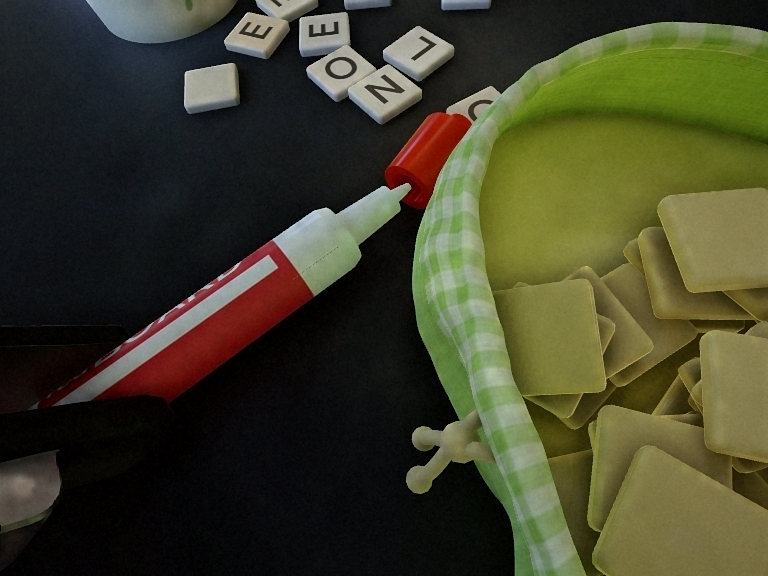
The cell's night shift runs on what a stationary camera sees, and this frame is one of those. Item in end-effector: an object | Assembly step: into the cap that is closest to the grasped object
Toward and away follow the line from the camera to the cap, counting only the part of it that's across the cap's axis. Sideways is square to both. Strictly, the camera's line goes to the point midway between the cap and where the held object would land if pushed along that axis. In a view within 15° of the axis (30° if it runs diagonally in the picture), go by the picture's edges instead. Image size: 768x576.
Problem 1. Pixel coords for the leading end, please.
(409, 185)
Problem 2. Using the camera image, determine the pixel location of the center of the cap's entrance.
(407, 188)
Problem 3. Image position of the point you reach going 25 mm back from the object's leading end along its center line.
(334, 239)
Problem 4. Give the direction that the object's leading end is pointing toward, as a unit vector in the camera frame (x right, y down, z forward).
[0.79, -0.59, 0.18]
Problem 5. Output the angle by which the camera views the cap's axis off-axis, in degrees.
60.4
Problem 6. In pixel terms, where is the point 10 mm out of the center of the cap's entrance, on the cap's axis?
(386, 212)
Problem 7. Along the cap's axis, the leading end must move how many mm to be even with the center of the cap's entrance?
3.0 mm
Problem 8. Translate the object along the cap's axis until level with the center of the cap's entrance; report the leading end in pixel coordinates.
(415, 178)
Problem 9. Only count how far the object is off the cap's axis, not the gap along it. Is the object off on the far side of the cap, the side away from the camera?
No
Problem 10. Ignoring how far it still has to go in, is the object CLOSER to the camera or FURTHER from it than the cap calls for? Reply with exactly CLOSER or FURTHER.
CLOSER
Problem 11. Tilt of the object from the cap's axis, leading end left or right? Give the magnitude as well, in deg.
13.1° right
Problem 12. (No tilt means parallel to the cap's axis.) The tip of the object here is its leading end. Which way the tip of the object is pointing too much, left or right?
It points too much to the right.
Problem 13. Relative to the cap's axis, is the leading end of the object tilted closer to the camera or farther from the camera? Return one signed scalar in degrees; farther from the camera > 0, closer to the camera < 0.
-9.9
